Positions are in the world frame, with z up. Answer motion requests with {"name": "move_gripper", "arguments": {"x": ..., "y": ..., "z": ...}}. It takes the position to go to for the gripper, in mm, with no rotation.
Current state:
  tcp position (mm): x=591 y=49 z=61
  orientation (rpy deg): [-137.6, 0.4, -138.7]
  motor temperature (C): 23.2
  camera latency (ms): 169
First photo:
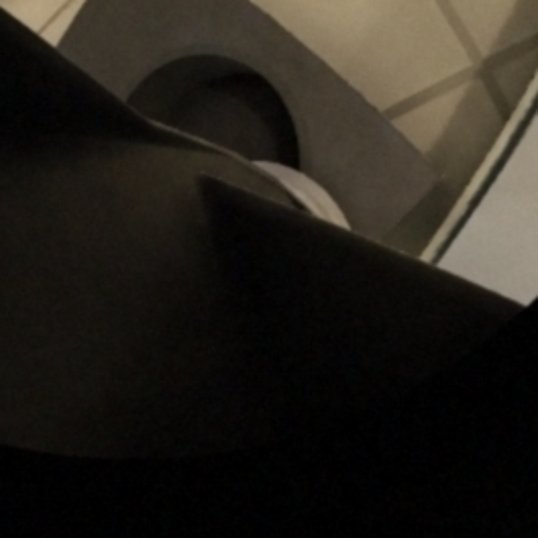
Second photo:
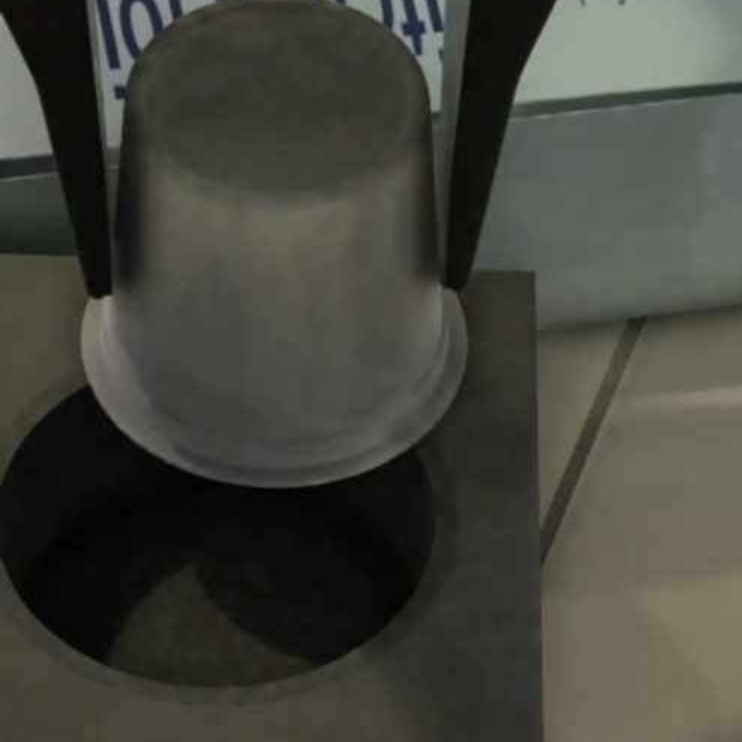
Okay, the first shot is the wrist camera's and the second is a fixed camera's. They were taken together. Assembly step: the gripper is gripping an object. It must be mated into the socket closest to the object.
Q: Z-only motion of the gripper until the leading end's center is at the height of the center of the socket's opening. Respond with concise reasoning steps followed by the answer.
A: Now at x=591 y=49 z=61
Move by x=0 y=0 z=-1
x: 591 + 0 = 591
y: 49 + 0 = 49
z: 61 - 1 = 60
Answer: {"name": "move_gripper", "arguments": {"x": 591, "y": 49, "z": 60}}

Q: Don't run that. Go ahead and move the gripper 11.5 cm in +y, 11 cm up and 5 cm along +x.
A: {"name": "move_gripper", "arguments": {"x": 641, "y": 164, "z": 171}}
